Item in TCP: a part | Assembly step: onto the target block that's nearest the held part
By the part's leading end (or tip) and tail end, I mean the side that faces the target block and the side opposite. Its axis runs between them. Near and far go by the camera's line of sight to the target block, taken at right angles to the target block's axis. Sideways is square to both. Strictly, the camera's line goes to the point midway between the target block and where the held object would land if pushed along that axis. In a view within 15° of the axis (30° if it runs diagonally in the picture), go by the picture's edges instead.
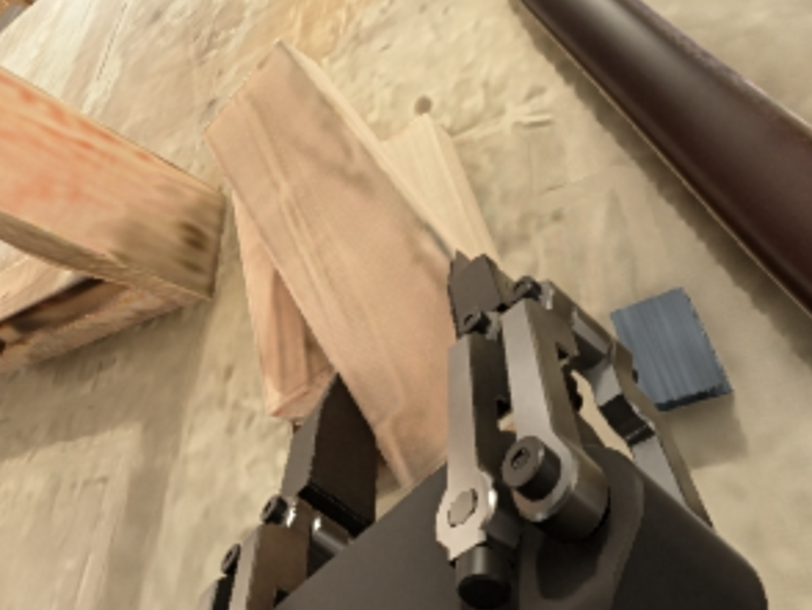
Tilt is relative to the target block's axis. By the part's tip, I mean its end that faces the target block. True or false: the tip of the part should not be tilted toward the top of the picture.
True
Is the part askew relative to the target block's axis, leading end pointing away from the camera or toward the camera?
away
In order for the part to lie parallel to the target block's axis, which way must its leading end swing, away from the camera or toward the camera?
toward
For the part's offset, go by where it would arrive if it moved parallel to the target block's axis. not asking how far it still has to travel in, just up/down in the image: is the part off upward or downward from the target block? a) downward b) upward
a
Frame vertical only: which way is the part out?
Toward the bottom
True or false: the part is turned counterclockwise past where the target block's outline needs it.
True
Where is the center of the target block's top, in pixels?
(425, 268)
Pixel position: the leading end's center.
(369, 238)
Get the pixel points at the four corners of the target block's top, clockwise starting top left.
(349, 163), (426, 111), (550, 440), (424, 494)
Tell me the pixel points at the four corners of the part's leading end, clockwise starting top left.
(316, 62), (569, 374), (442, 481), (239, 149)
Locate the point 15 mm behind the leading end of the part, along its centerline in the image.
(345, 230)
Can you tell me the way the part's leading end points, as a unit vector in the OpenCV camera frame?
[0.52, 0.24, 0.82]
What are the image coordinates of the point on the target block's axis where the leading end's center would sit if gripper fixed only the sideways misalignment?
(372, 231)
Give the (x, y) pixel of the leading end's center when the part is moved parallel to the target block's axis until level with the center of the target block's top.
(422, 274)
